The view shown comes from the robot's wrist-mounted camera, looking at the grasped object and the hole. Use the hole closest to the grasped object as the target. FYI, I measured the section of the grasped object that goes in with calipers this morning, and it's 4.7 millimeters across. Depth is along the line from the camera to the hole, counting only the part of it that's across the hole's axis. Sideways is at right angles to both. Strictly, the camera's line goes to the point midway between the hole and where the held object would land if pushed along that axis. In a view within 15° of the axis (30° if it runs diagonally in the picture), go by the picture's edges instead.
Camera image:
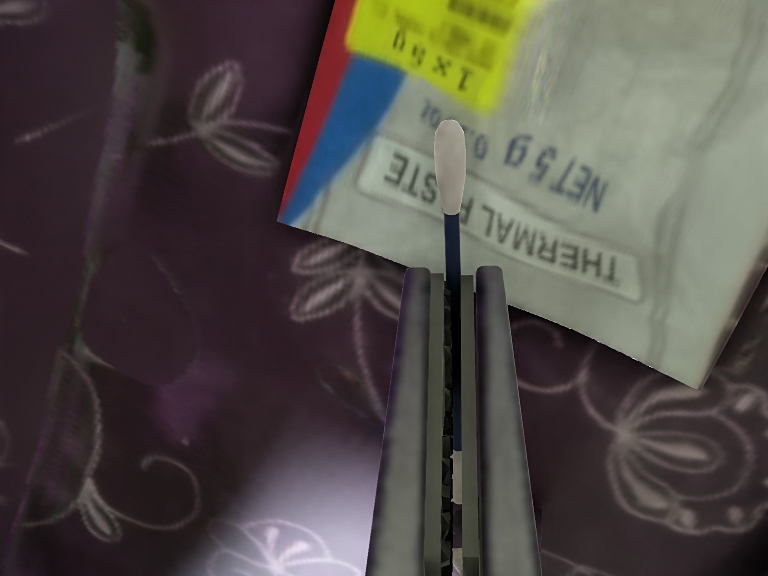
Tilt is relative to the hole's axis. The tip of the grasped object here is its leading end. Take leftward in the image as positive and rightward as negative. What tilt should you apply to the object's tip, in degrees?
-20°
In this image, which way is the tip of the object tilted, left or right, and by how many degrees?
Left, 20 degrees
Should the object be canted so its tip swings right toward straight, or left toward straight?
Right
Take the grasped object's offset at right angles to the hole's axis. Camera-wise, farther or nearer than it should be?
Farther
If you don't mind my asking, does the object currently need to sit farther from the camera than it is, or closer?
closer
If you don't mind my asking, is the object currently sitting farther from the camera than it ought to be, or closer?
farther
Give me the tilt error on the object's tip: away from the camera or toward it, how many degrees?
Away from the camera, 10°
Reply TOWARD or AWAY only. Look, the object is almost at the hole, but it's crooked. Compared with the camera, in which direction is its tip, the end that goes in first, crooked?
AWAY
